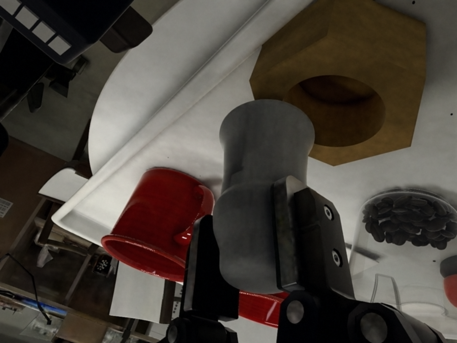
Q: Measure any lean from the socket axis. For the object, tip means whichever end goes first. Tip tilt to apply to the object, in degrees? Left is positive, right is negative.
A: -11°

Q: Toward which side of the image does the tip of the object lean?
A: Left

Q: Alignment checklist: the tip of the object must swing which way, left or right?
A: right

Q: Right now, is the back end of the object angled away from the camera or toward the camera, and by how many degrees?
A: Toward the camera, 8 degrees

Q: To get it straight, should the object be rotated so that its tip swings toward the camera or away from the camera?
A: Toward the camera

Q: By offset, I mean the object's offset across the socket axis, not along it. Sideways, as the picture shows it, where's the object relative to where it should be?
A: Too far left

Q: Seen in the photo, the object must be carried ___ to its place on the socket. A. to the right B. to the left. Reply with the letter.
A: A

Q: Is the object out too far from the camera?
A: Yes

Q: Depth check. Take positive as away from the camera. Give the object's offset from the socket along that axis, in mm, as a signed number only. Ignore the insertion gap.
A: +7.2
